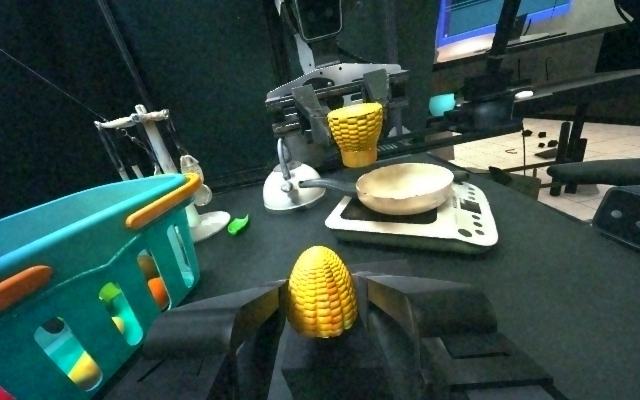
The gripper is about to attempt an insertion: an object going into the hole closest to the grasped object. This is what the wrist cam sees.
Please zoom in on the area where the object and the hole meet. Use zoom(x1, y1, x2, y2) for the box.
zoom(170, 140, 430, 400)
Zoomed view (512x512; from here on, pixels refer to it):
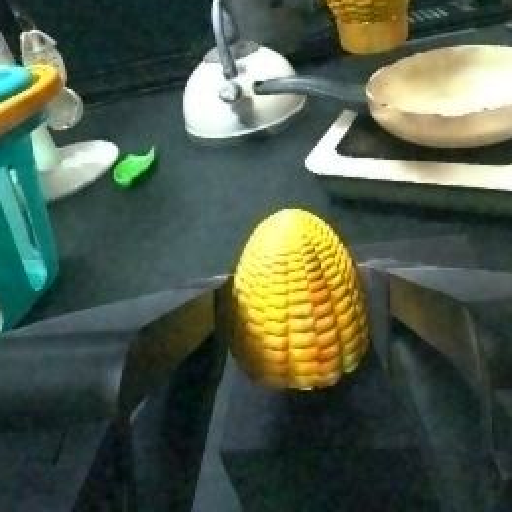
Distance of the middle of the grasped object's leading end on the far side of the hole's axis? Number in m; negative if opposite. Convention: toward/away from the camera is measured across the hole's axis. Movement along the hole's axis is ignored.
-0.0097
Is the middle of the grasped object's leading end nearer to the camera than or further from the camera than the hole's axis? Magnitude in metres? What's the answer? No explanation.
0.0097 m nearer
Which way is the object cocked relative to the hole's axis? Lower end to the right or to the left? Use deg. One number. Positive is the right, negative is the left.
-8
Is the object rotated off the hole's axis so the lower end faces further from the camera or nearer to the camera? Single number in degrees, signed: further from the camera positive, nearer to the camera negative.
-9
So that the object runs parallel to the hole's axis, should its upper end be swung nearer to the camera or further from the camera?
Nearer
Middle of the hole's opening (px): (373, 347)
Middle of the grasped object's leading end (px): (299, 335)
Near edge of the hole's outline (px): (393, 411)
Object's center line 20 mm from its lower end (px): (294, 273)
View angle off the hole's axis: 38 deg
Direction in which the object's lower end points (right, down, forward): [0.08, 0.97, 0.25]
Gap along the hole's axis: 0.0239 m
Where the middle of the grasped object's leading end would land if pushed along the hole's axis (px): (315, 390)
